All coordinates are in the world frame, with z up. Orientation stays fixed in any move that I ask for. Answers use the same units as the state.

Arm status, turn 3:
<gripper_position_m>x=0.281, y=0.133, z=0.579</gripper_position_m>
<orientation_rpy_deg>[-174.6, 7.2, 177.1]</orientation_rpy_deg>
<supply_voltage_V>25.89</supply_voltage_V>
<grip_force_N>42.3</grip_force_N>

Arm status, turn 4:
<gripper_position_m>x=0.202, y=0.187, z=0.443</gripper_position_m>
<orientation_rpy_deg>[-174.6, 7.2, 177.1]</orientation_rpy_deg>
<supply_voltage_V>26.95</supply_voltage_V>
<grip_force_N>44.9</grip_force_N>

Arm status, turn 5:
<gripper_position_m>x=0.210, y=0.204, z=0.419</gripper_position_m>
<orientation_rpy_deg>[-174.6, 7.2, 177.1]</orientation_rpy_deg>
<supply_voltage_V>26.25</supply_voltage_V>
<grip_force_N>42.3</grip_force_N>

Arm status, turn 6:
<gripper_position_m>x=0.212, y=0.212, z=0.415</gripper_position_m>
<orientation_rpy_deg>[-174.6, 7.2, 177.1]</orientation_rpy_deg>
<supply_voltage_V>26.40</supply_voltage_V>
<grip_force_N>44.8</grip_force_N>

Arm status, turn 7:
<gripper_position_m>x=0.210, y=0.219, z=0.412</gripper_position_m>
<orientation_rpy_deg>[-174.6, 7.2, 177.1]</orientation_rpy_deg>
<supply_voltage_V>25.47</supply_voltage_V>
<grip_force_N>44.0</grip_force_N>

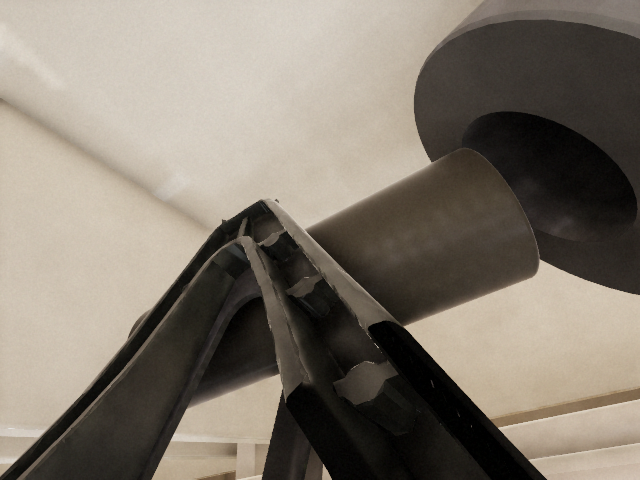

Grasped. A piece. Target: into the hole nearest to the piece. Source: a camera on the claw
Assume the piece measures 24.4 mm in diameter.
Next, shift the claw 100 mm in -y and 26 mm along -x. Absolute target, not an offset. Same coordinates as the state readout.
x=0.184, y=0.119, z=0.412
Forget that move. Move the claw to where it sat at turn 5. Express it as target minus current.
x=0.000, y=-0.015, z=0.007
